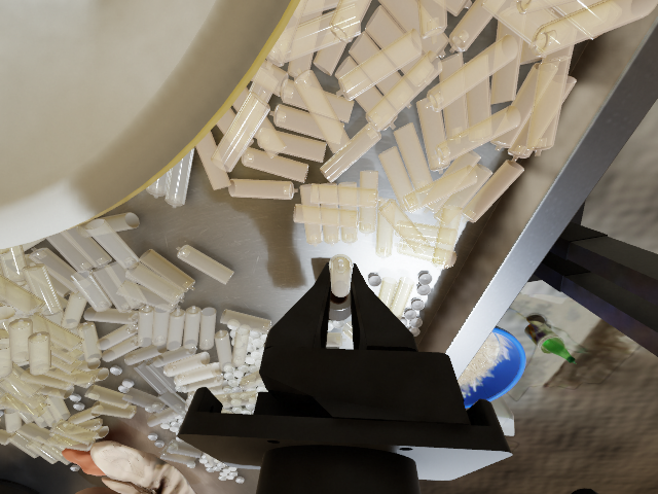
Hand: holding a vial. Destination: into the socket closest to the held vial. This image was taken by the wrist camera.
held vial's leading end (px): (340, 288)
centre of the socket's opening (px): (338, 295)
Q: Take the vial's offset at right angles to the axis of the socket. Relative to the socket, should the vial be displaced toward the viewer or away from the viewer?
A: Away from the viewer
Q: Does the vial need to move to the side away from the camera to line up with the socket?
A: Yes
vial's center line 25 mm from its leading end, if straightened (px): (341, 268)
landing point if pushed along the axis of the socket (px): (340, 302)
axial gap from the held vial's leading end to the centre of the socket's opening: 22.3 mm
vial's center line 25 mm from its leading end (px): (340, 277)
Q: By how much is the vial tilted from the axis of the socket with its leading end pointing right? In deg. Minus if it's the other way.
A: 0.6
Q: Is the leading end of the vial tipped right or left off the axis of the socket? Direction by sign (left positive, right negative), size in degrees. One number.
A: -0.6
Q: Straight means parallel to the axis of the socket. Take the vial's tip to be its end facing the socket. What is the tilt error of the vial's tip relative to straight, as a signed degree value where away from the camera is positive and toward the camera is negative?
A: +15.5°
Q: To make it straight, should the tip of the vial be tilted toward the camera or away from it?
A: The tip should be tilted 15.5° toward the camera.
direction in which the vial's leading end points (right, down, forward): [0.04, 0.44, 0.90]
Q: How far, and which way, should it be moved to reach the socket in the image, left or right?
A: 1.9 mm left
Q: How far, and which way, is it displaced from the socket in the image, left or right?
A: 1.9 mm right
